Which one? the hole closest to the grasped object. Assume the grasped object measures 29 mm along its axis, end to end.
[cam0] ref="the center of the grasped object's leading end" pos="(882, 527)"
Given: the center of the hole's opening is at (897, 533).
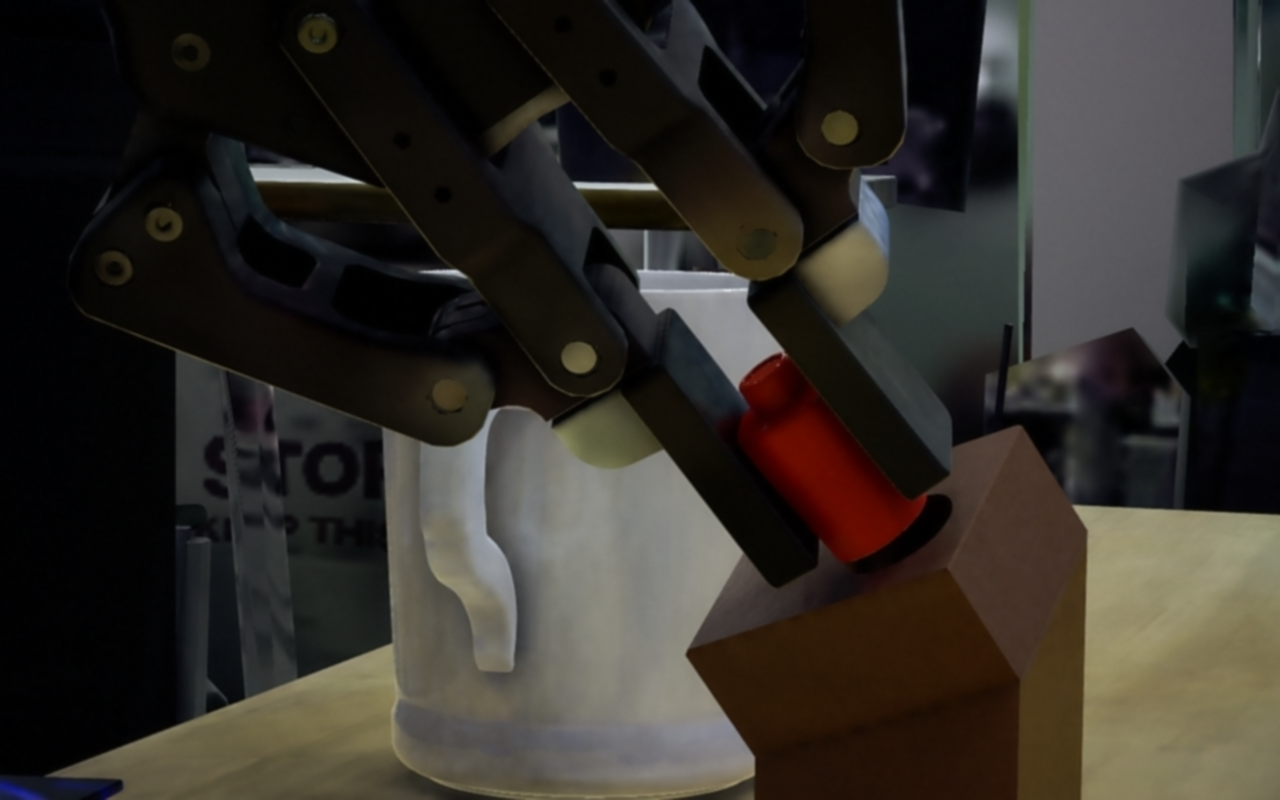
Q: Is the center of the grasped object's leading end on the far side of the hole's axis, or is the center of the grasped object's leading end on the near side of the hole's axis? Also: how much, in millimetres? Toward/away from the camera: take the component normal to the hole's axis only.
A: Near side, 3.4 mm

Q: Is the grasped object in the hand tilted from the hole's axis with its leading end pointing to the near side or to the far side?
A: Near side

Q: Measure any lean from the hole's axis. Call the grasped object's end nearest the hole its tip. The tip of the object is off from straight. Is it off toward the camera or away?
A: toward

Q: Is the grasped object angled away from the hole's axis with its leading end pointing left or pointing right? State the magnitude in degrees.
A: Right, 4°

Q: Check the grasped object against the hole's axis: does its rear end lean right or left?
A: Left

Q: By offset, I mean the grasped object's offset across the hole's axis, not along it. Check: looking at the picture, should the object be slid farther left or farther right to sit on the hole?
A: Farther right

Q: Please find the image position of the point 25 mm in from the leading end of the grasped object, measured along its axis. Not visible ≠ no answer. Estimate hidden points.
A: (777, 388)

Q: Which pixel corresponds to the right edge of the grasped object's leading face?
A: (927, 494)

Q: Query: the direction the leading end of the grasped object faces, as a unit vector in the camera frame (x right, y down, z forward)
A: [0.59, 0.77, 0.23]

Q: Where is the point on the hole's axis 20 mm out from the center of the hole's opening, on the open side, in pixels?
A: (825, 421)

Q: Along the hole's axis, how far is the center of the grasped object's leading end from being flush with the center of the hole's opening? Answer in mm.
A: 3.5 mm

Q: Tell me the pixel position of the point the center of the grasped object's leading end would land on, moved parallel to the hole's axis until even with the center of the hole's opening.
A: (894, 546)

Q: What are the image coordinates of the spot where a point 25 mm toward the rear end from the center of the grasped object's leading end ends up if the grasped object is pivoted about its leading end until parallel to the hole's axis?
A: (790, 385)
